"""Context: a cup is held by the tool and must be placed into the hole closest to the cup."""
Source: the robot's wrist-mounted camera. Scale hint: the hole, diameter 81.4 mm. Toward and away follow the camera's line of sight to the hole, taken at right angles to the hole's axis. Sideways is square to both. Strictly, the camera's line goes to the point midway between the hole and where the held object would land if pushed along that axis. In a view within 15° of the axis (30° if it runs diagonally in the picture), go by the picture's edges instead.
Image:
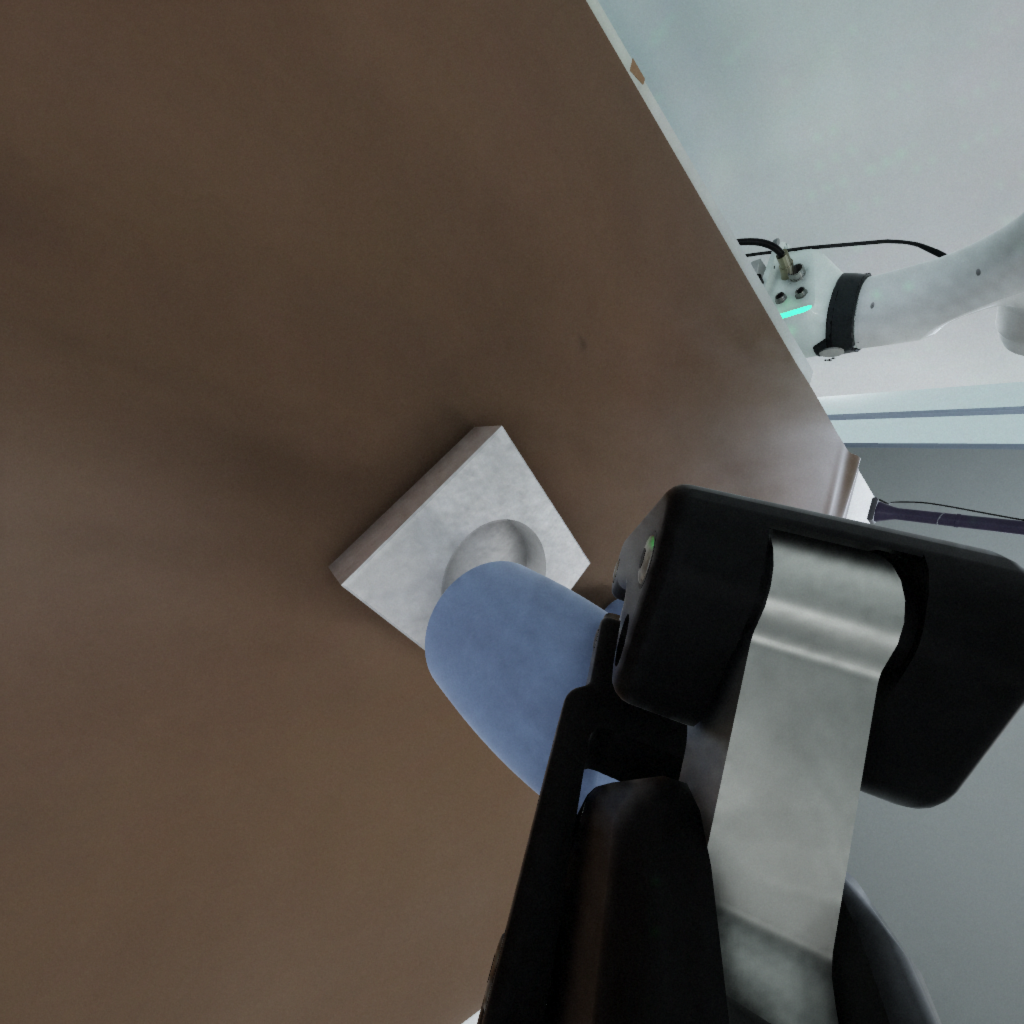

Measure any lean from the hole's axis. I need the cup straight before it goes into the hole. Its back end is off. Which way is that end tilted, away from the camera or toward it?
Toward the camera.
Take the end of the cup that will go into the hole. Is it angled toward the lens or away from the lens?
Away from the lens
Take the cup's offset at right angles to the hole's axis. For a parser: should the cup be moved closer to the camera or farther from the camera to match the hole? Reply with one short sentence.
It should be moved farther from the camera.
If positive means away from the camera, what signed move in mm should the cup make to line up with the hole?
+10 mm
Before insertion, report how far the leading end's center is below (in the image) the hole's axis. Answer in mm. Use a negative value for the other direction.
26
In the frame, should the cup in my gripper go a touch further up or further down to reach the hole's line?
up
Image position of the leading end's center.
(493, 630)
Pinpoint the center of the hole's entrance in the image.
(498, 581)
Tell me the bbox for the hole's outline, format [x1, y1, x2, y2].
[441, 519, 545, 641]
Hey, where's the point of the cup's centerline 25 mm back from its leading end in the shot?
(517, 649)
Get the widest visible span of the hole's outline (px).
128
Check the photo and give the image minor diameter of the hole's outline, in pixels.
97
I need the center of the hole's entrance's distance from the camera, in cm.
23.9 cm
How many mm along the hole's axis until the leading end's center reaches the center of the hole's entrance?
30 mm
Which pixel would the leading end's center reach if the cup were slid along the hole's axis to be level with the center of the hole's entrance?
(466, 610)
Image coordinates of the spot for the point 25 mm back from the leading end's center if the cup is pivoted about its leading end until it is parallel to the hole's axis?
(521, 651)
